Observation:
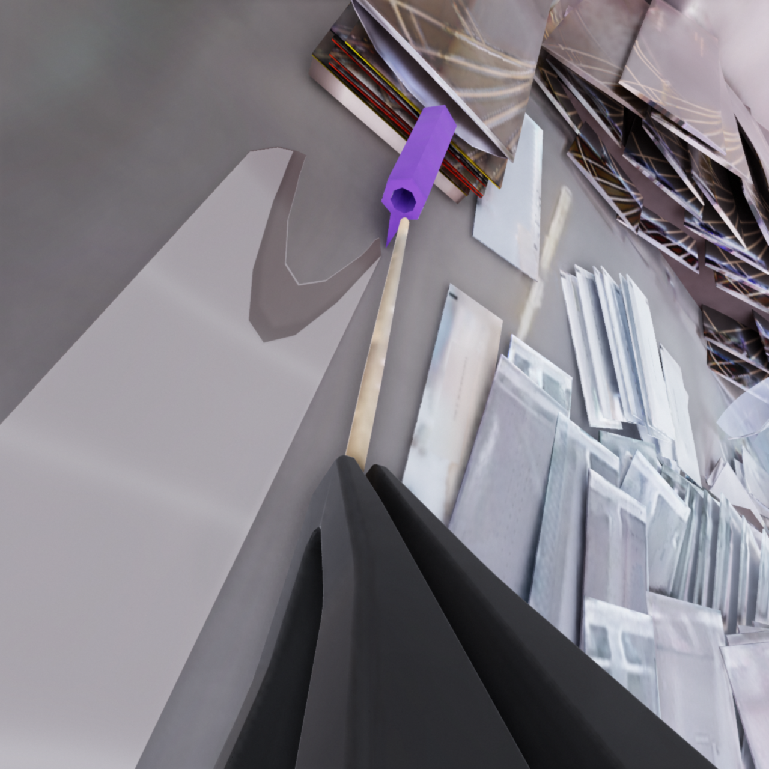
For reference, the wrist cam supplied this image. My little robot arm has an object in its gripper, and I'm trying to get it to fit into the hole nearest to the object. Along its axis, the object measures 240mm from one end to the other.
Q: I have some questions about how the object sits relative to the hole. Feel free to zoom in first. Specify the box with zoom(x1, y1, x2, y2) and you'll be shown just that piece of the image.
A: zoom(330, 170, 460, 300)
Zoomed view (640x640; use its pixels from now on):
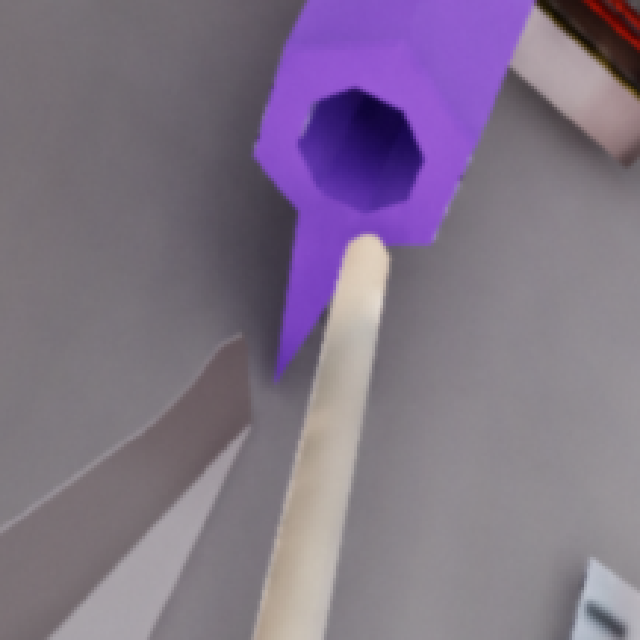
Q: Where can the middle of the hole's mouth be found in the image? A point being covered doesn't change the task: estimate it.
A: [360, 152]
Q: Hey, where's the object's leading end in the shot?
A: [369, 247]
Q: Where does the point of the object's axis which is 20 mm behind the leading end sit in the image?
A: [324, 463]
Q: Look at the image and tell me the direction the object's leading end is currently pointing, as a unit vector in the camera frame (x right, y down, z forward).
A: [0.17, -0.90, 0.41]
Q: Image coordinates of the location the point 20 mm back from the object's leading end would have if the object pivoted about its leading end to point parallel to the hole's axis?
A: [279, 455]
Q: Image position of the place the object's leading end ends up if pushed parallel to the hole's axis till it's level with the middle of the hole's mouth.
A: [380, 221]
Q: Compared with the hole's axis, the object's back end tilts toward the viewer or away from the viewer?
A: toward
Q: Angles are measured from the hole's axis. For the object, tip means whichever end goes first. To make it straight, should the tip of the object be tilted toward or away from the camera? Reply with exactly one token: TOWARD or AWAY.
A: TOWARD
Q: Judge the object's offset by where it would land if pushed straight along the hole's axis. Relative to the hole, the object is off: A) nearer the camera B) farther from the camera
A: B
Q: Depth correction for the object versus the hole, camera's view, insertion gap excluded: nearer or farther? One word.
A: nearer
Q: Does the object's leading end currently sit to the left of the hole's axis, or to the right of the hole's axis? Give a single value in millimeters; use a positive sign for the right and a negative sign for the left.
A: 3.1
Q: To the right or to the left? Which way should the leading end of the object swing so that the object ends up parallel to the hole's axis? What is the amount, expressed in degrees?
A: right, 8°
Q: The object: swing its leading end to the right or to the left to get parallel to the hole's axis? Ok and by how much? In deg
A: right, 8°
